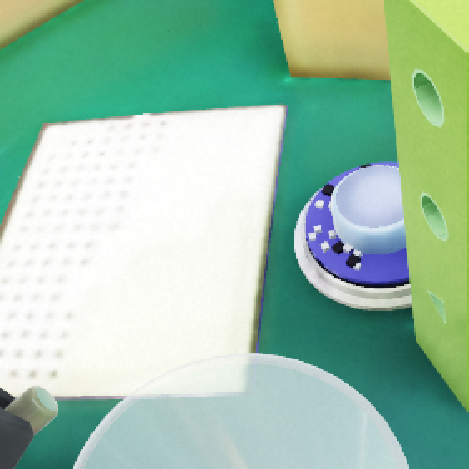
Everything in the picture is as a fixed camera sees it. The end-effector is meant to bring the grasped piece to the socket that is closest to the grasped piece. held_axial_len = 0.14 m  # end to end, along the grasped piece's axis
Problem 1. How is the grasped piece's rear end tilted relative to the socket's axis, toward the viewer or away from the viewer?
away
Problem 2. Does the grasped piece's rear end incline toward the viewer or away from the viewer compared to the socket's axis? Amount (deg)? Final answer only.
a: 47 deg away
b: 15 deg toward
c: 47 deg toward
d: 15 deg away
d
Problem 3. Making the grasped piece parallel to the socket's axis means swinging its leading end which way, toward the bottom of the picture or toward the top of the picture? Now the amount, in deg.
down, 12 deg
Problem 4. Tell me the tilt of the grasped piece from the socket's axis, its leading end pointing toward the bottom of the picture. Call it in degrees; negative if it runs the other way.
-12
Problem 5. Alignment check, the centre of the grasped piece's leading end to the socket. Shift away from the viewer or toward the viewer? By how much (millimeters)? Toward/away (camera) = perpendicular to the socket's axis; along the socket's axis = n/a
toward, 1.3 mm
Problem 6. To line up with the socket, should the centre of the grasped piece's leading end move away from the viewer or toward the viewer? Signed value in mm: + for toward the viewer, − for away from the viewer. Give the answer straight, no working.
1.3
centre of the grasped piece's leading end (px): (46, 398)
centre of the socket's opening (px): (434, 217)
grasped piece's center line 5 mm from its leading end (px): (31, 412)
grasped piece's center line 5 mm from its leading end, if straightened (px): (26, 408)
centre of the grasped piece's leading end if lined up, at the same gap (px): (49, 407)
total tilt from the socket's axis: 19 deg
